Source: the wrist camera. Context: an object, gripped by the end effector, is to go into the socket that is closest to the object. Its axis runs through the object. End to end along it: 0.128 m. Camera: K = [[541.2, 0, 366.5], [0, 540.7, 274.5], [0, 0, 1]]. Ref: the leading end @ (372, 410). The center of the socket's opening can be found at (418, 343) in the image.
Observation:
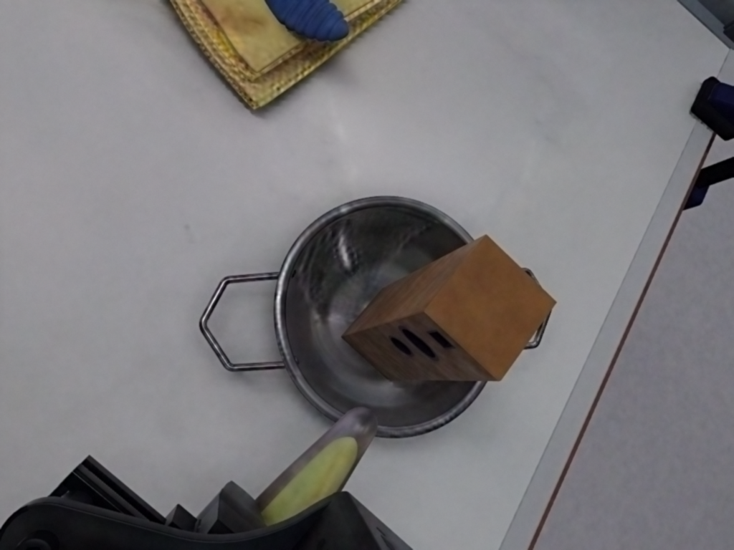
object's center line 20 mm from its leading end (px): (325, 464)
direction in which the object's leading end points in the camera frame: [0.67, -0.70, 0.24]
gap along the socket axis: 25.9 mm
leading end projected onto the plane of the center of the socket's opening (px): (424, 344)
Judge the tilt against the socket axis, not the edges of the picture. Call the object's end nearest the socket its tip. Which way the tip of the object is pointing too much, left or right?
It points too much to the right.
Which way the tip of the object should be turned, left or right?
It should be turned to the left.
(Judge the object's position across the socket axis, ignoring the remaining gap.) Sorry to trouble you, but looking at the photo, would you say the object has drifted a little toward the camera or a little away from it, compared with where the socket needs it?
toward
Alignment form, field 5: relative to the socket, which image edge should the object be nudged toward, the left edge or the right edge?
Left edge
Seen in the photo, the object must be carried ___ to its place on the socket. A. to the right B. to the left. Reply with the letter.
B
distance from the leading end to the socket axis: 3.4 mm
